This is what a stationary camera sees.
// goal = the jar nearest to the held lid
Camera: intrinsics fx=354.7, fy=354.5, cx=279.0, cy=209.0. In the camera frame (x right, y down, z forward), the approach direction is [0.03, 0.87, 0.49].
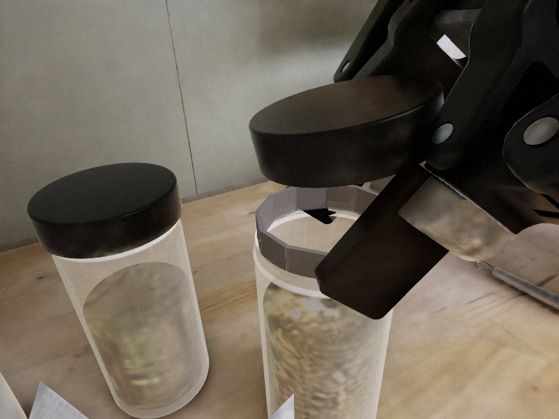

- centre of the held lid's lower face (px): (346, 146)
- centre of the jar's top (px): (327, 211)
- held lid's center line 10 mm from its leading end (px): (340, 112)
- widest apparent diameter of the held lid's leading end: 187 px
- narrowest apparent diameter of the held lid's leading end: 66 px
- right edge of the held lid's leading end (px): (442, 131)
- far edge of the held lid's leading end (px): (345, 120)
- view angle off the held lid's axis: 69 degrees

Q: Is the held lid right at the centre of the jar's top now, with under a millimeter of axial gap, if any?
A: no
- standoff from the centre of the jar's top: 20.2 mm
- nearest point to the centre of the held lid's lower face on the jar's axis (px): (329, 149)
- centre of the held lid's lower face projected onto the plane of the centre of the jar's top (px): (342, 208)

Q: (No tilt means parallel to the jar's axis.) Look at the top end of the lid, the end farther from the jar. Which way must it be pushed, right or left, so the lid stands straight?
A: Right

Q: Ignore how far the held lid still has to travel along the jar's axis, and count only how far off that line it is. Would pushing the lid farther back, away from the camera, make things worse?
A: Yes
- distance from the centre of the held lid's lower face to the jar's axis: 5.1 mm
